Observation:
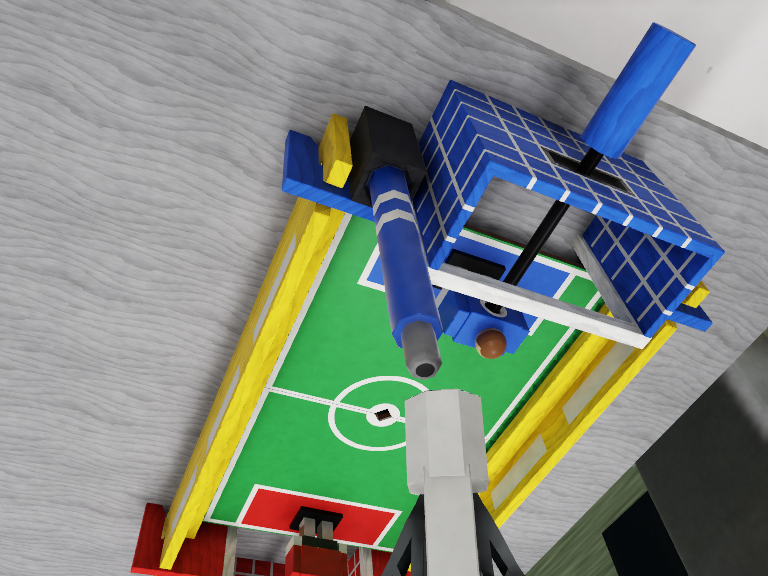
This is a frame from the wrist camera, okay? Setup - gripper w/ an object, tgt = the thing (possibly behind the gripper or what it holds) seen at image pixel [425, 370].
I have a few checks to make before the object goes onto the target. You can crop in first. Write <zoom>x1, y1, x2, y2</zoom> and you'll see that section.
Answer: <zoom>360, 316, 620, 576</zoom>
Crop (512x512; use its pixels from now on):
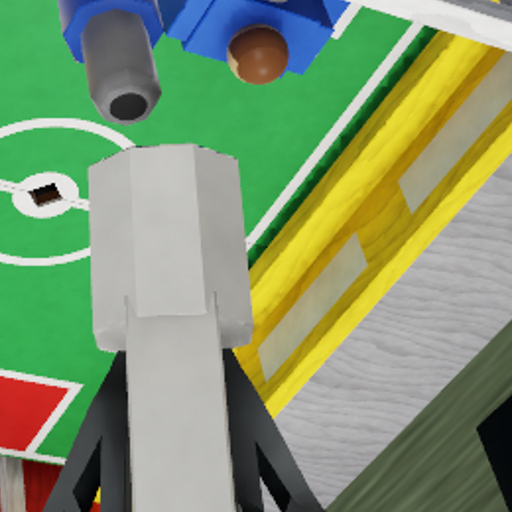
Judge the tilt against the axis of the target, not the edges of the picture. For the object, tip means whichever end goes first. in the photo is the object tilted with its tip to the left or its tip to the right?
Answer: right
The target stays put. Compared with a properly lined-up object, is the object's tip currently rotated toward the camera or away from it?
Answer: The tip is rotated 20° toward the camera.
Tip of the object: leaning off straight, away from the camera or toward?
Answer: Toward
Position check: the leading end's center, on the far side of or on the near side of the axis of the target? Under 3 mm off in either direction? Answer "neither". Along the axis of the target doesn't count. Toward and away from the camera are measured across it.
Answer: neither
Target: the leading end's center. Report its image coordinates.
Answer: [163, 172]
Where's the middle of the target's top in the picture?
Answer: [128, 106]
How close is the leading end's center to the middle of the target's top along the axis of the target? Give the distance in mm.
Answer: 12.3 mm
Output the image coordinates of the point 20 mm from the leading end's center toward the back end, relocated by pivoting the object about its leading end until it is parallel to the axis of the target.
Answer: [196, 325]
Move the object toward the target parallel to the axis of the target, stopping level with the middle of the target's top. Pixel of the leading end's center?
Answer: [146, 94]
